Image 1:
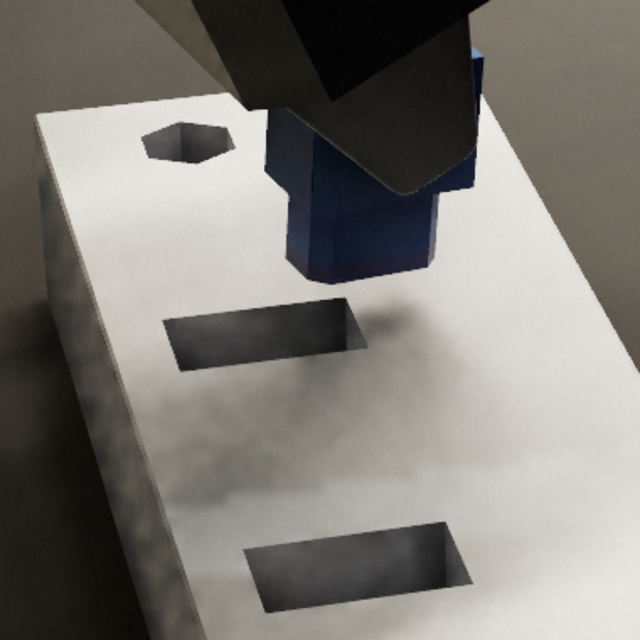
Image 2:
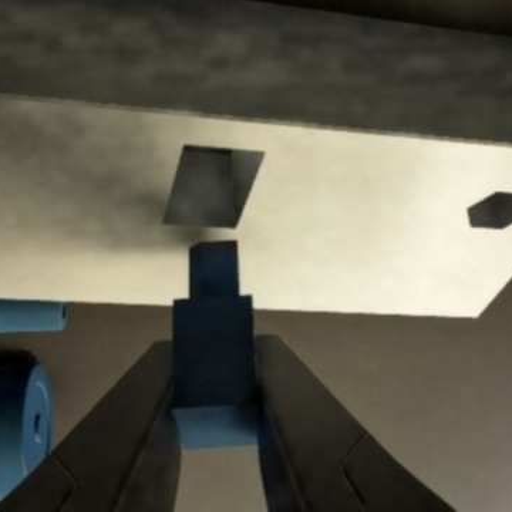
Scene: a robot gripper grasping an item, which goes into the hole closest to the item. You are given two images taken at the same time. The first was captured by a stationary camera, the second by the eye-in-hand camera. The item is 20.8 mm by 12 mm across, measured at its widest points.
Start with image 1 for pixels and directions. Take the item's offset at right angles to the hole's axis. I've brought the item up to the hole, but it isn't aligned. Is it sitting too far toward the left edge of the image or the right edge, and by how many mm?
The right edge, 12 mm
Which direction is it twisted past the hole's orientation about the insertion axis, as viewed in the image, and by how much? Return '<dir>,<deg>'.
counterclockwise,15
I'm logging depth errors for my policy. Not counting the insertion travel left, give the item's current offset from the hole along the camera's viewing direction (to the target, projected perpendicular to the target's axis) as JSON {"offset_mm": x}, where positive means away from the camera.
{"offset_mm": 5}
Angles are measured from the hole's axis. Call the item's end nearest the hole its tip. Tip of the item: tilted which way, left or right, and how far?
5° to the left
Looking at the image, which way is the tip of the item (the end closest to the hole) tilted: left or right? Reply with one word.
left
